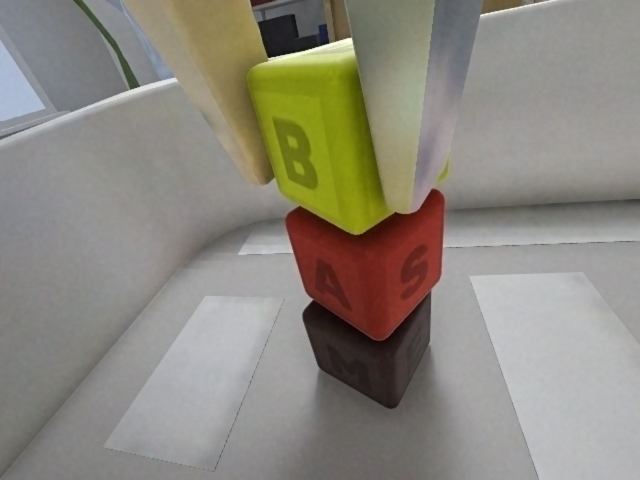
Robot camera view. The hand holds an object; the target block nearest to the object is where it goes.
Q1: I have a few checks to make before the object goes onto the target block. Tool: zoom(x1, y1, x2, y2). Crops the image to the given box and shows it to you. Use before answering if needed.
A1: zoom(200, 0, 550, 350)
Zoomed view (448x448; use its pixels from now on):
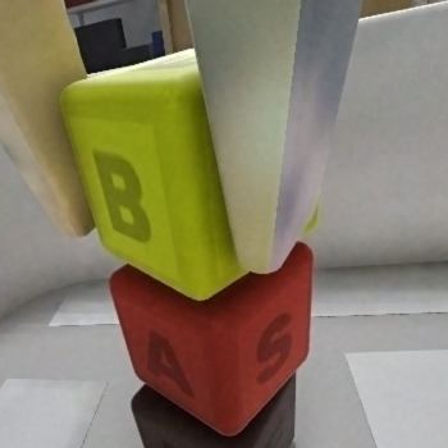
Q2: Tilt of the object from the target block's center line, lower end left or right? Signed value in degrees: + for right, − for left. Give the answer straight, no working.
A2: 0
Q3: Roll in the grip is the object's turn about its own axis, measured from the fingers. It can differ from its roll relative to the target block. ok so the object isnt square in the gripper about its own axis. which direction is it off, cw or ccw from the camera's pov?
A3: cw
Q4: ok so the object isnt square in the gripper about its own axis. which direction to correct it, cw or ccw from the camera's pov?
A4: ccw
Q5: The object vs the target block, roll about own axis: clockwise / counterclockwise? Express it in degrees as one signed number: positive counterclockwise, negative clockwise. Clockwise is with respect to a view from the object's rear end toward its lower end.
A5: -6
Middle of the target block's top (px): (205, 257)
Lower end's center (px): (205, 244)
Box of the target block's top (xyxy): [105, 216, 313, 320]
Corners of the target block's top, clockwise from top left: (105, 272), (198, 216), (313, 240), (217, 320)
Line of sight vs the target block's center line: 61°
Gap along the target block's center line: 2.7 mm
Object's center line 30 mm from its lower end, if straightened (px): (185, 89)
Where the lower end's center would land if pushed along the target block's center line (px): (206, 254)
